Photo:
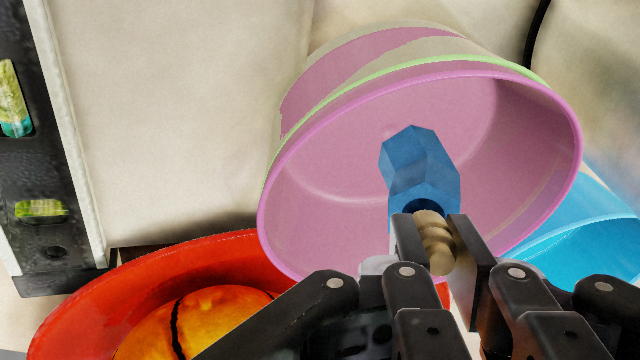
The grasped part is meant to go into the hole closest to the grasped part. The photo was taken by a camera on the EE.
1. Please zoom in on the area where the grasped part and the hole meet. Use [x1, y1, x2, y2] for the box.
[370, 140, 500, 270]
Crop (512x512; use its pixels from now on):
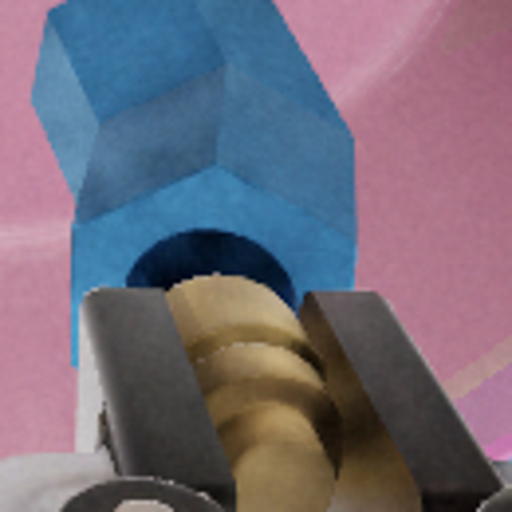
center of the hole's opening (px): (208, 309)
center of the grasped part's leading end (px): (213, 356)
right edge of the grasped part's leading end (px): (302, 358)
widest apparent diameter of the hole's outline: 178 px
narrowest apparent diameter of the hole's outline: 156 px
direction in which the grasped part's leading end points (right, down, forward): [-0.01, -0.31, 0.95]
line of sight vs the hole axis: 28 deg
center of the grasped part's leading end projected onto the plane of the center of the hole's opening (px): (221, 281)
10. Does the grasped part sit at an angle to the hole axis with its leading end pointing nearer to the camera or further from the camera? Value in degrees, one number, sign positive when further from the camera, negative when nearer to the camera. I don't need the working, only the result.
+6
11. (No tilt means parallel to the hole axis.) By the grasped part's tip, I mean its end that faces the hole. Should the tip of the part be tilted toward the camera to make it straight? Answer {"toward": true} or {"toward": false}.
{"toward": true}
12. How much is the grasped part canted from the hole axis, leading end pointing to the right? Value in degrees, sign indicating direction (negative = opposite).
-14
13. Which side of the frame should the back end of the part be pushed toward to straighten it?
Left
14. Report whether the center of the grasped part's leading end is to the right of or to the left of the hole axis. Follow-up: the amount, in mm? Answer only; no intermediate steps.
right, 0.9 mm
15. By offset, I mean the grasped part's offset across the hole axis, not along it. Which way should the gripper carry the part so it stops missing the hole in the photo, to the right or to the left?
It should carry it to the left.
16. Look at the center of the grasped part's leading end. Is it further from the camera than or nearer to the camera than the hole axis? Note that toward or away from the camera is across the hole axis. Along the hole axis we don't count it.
nearer
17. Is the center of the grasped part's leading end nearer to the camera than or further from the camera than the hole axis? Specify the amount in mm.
nearer, 3.0 mm
